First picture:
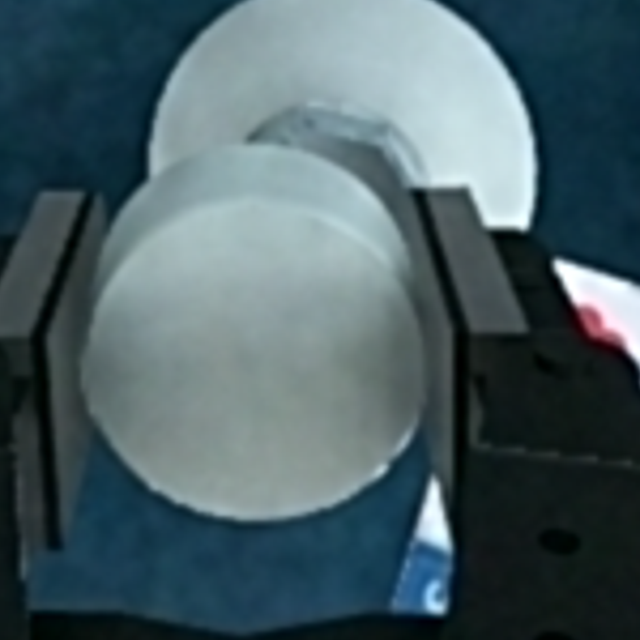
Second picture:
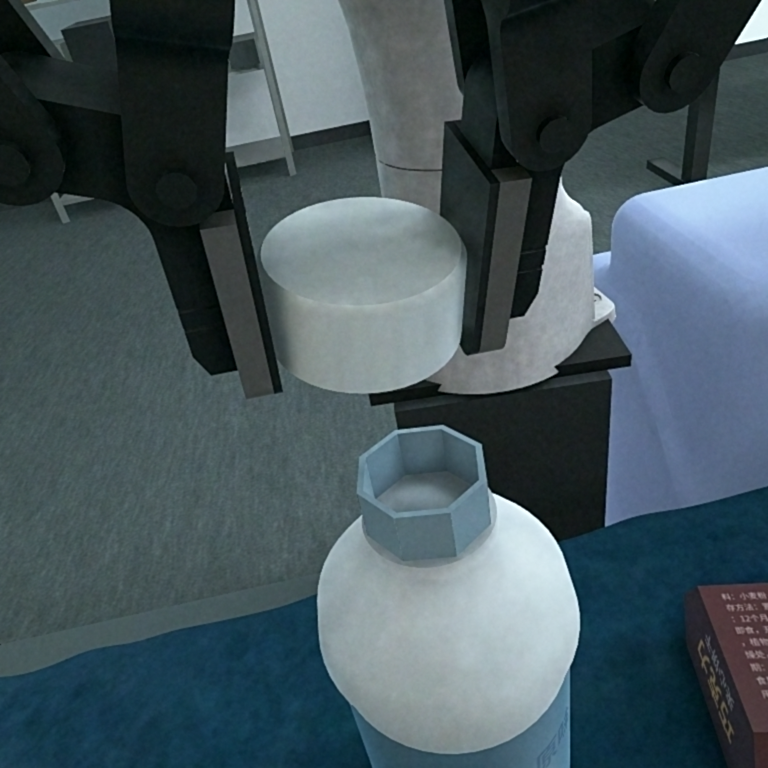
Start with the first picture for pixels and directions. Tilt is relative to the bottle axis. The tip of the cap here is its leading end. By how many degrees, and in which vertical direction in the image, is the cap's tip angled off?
10° up
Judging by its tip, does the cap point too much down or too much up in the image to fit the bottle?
up
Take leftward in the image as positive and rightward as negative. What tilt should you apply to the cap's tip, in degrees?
-6°
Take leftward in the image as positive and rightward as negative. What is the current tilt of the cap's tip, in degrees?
6°
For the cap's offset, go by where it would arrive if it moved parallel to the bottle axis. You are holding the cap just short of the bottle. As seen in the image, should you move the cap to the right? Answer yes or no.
Yes
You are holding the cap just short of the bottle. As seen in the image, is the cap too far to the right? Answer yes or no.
No
